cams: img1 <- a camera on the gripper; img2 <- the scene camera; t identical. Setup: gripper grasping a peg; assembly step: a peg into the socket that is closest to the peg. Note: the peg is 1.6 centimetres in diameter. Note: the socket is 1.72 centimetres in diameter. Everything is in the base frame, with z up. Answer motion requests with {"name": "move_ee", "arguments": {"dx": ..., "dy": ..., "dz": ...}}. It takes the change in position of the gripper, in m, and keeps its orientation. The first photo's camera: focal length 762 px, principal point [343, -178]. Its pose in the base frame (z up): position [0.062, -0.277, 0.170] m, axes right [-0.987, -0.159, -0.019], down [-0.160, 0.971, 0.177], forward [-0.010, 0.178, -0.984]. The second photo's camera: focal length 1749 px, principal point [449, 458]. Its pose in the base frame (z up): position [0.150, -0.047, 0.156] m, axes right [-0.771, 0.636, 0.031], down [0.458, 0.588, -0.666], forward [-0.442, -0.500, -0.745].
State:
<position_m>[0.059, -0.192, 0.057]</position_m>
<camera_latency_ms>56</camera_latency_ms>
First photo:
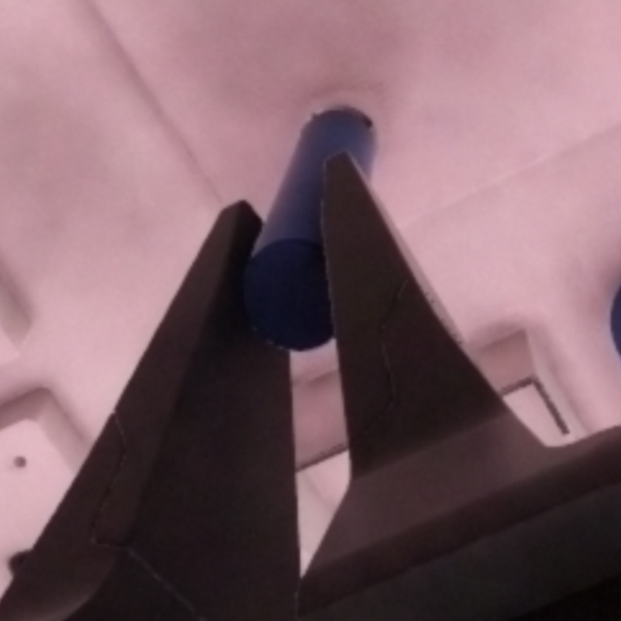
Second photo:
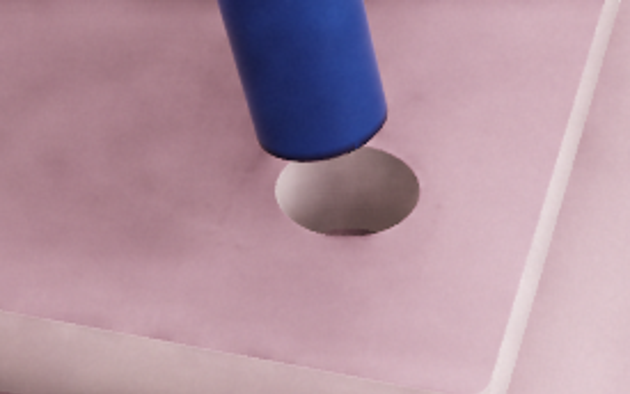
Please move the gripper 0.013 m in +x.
{"name": "move_ee", "arguments": {"dx": 0.013, "dy": 0.000, "dz": 0.000}}

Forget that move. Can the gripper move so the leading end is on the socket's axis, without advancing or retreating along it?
{"name": "move_ee", "arguments": {"dx": -0.001, "dy": 0.004, "dz": 0.000}}
